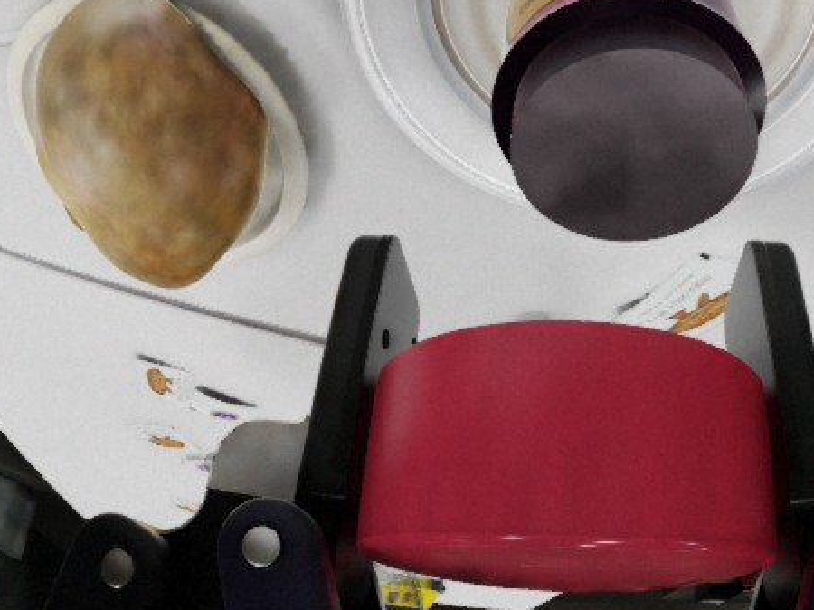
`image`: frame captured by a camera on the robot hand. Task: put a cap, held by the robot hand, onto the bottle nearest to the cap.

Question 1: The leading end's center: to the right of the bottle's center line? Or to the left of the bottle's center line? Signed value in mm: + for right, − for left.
-11
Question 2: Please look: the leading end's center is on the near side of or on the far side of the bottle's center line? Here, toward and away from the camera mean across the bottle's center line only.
Far side
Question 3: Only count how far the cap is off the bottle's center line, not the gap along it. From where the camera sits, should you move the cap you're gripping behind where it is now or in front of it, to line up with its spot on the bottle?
In front
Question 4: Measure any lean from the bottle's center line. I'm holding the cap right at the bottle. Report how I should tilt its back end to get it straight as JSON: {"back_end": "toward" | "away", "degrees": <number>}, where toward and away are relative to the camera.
{"back_end": "toward", "degrees": 7}
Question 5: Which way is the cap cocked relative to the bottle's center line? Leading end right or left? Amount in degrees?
2° right
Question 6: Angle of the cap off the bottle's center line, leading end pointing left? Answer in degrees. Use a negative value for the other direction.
-2
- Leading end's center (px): (570, 409)
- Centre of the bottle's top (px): (635, 156)
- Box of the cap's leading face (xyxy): [377, 318, 764, 461]
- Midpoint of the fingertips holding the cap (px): (572, 263)
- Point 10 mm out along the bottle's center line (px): (640, 198)
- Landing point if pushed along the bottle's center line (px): (569, 180)
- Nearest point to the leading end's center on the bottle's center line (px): (660, 387)
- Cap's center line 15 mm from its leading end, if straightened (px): (571, 518)
